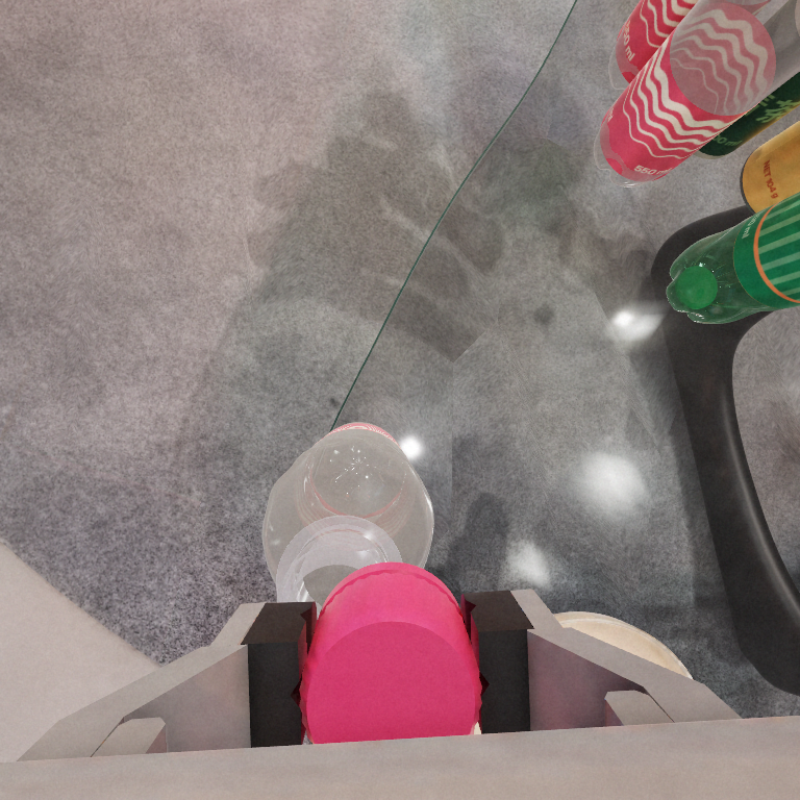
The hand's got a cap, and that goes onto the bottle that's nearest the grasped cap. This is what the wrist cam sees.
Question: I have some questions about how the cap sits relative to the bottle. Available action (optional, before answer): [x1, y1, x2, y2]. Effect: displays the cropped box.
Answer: [140, 360, 560, 780]
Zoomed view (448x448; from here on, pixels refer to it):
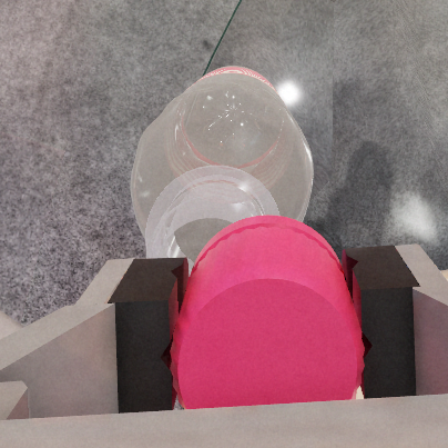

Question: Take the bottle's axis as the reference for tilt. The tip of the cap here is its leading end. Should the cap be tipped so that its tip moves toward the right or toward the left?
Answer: Its tip should move toward the left.

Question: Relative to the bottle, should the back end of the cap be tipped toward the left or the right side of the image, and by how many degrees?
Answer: Toward the right side, 2.7 degrees

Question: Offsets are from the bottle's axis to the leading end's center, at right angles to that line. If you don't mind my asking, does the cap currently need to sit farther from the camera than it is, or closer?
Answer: closer

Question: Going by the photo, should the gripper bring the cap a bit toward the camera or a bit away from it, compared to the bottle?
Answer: A bit toward the camera, 2.3 mm.
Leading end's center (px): [267, 294]
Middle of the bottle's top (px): [208, 271]
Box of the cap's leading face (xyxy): [187, 215, 346, 374]
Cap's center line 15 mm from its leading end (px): [267, 348]
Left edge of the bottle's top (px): [144, 271]
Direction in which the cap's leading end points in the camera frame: [-0.03, 0.00, 1.00]
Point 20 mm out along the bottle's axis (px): [198, 336]
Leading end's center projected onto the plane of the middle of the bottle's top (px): [266, 282]
